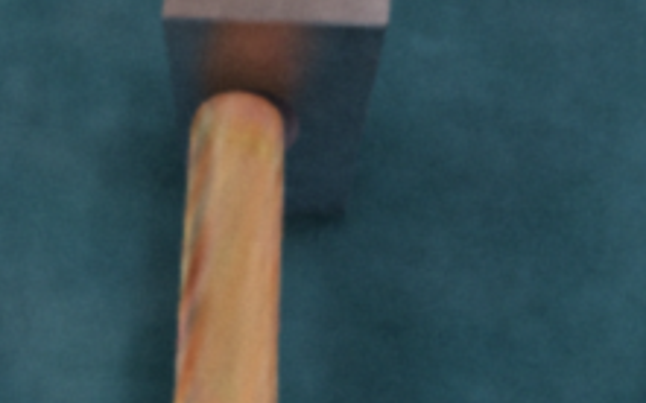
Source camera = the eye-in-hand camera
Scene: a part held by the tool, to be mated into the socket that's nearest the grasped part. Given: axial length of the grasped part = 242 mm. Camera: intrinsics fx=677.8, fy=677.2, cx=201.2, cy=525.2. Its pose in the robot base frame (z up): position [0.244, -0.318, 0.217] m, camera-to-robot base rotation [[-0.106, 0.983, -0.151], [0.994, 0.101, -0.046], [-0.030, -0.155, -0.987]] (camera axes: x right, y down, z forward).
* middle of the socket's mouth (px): [251, 126]
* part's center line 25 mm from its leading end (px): [234, 204]
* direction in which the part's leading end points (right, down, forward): [0.05, -0.97, 0.22]
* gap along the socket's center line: 6.1 mm
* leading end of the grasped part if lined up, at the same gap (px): [249, 145]
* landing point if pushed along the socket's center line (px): [239, 108]
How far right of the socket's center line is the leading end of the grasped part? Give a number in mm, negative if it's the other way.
-4.0
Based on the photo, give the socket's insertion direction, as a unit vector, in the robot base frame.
[-1.00, 0.00, 0.00]
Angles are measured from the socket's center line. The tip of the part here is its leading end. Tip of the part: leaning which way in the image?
Left
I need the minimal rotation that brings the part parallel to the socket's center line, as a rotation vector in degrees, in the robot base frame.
[0, 4, -4]
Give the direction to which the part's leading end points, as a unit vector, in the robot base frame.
[-1.00, -0.06, -0.07]
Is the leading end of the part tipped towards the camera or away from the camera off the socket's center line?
away
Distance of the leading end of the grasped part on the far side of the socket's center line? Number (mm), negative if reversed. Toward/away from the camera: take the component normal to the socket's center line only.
-6.6
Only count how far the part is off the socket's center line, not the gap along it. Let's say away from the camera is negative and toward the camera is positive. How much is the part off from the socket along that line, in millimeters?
+6.6 mm
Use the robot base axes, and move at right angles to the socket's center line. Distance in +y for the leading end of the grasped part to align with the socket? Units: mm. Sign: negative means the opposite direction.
3.7
